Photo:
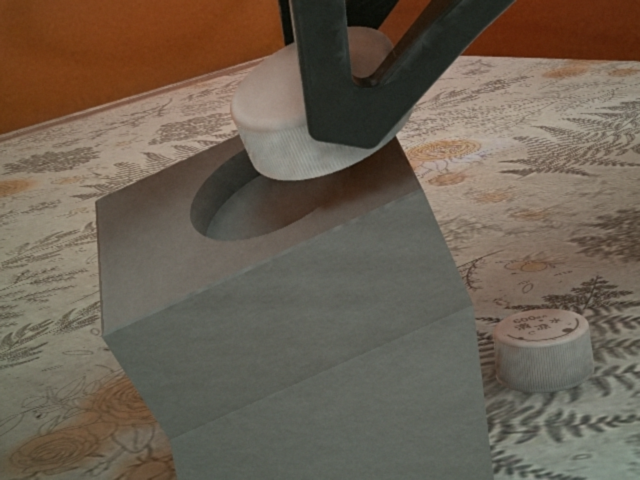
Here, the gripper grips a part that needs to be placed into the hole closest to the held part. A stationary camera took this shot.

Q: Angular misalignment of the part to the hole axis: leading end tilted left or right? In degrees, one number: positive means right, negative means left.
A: 0

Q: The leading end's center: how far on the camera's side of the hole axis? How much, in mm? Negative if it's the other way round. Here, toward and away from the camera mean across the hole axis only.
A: 8

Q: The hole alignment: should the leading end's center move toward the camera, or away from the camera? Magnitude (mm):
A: Away, 8 mm
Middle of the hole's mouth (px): (271, 181)
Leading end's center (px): (332, 125)
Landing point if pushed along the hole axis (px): (349, 161)
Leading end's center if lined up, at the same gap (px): (254, 146)
